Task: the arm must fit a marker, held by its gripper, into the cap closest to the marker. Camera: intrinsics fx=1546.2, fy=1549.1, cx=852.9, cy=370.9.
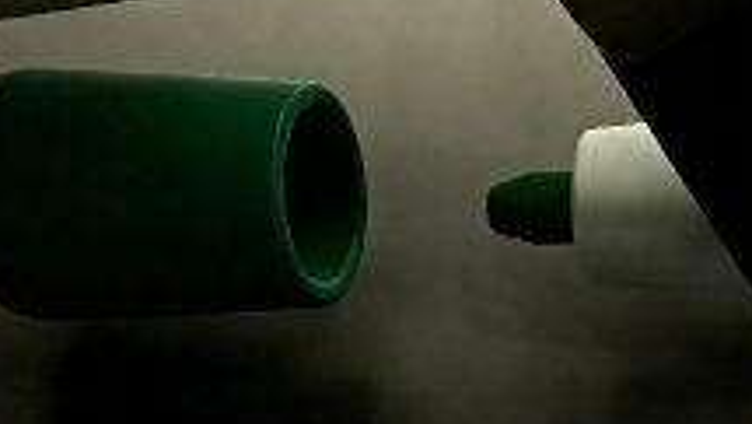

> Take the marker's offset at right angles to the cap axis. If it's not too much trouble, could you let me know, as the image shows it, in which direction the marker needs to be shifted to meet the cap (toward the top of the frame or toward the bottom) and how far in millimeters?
Toward the top of the frame, 1.1 mm
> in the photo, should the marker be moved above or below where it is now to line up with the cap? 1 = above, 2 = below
1
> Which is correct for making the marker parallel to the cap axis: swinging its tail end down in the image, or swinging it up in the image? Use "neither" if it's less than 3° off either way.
neither
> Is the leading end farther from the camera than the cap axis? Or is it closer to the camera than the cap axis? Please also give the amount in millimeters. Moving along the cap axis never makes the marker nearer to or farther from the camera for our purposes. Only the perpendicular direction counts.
3.1 mm farther
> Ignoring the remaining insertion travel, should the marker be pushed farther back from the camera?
No.
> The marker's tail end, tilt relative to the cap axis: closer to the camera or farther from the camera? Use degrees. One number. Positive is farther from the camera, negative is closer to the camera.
1
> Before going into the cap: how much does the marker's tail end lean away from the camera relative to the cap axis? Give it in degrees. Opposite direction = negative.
1
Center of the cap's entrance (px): (324, 194)
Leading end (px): (491, 208)
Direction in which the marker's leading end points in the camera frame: [-1.00, 0.01, 0.06]
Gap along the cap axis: 10.9 mm
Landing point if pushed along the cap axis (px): (343, 210)
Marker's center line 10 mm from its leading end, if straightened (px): (628, 207)
